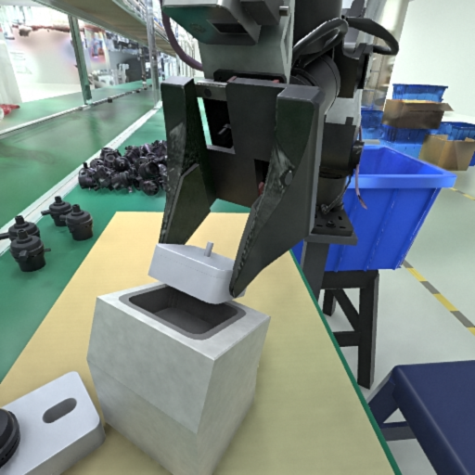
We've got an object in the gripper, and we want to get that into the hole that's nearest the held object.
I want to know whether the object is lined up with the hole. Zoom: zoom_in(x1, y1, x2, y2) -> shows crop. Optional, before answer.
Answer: zoom_in(60, 160, 300, 400)
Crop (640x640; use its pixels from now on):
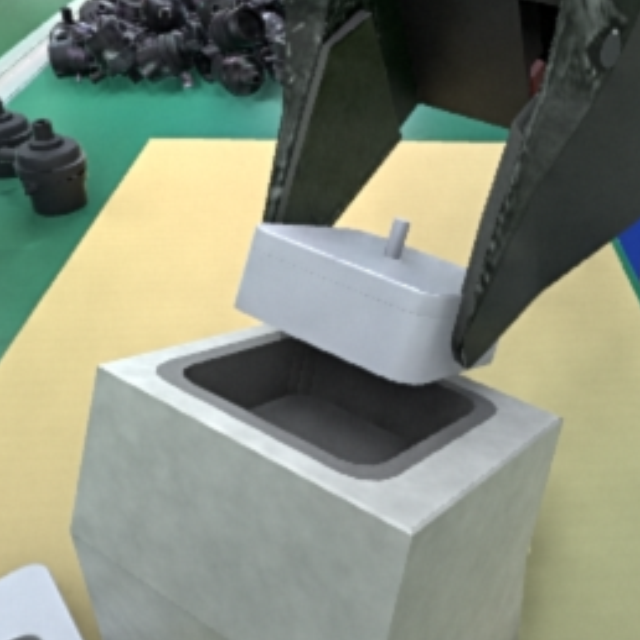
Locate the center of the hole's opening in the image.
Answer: (336, 388)
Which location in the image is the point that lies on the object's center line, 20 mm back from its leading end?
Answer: (390, 260)
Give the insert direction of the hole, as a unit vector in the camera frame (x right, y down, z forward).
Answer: [-0.23, 0.96, 0.16]
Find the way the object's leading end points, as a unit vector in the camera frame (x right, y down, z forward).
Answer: [-0.28, 0.96, 0.07]
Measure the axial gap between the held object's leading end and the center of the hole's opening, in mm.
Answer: 10
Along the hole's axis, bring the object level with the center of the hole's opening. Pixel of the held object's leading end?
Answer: (361, 368)
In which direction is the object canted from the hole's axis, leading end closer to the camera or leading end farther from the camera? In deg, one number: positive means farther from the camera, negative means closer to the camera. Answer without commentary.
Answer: -5
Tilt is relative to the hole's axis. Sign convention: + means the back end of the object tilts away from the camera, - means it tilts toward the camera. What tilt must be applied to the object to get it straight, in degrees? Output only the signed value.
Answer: -5
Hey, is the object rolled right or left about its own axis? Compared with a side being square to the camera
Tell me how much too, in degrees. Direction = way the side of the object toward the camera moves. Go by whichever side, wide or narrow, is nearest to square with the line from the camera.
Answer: 29 degrees left
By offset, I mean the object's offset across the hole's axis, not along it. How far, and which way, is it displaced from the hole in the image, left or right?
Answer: 5 mm right
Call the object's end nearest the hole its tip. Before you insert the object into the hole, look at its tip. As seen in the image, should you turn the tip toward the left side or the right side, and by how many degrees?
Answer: The right side, 4 degrees
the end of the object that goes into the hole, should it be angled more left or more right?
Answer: right
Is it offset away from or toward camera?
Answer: Away
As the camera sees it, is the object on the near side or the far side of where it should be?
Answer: the far side
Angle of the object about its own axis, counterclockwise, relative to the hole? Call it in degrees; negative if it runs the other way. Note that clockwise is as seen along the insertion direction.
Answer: +1
